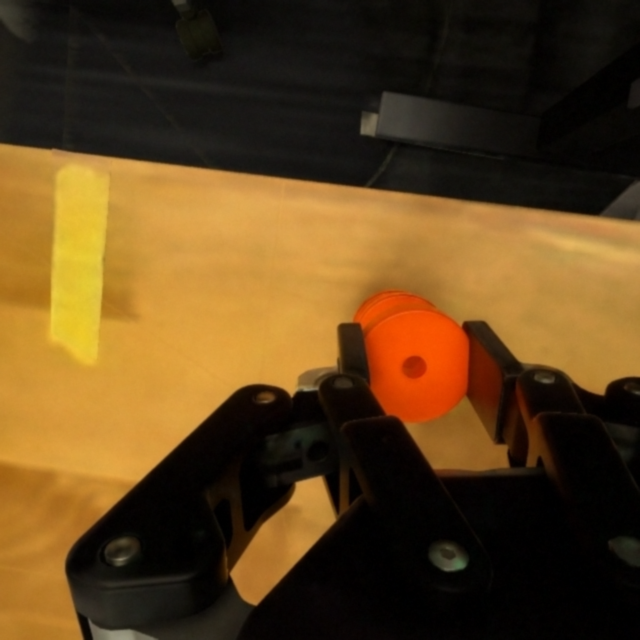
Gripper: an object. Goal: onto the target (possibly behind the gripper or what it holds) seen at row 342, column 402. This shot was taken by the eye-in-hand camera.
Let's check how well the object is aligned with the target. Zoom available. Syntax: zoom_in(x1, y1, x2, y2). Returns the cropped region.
zoom_in(290, 220, 500, 430)
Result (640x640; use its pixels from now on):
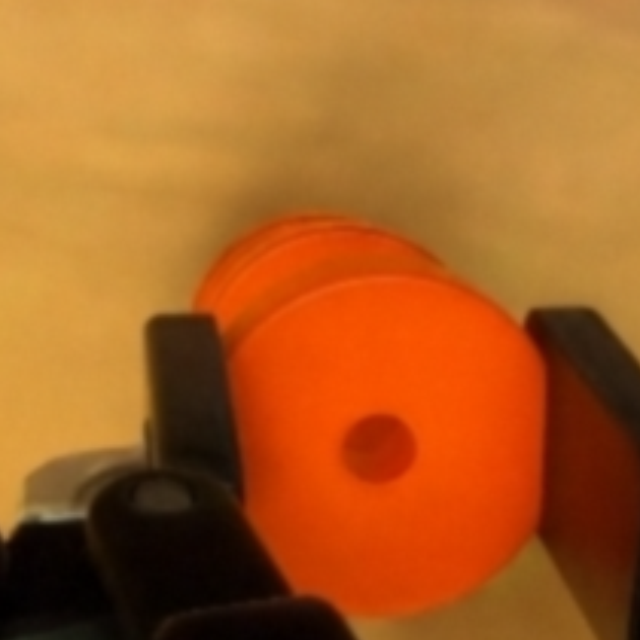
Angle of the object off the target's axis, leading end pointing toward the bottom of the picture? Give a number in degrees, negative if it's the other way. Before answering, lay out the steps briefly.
Leading end at [365, 420]
10 mm back along its center line: [382, 450]
If it were straight, that would be at [375, 440]
The difference has a component of 10.5 px toward the bottom of the picture
At about 9.75 px/mm, that's 10.5 / 9.75 = 1.1 mm
Its rear end leans asin(1.1 / 10) = 6° that way, so its leading end points toward the top of the picture
Answer: -6
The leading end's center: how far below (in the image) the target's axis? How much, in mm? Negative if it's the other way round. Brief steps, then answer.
Leading end at [365, 420], target at [342, 372]
Gap along the axis ≈ 32.2 mm
Pushed straight on, it lands at [339, 369]
Its miss has a component of 3.0 px toward the top of the picture
Scale that way ≈ 7.81 px/mm
Offset = 3.0 / 7.81 = 0.4 mm
Answer: -0.4
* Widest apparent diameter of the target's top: 297 px
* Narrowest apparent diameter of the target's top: 285 px
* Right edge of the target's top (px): [492, 374]
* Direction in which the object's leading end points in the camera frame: [0.00, -0.24, 0.97]
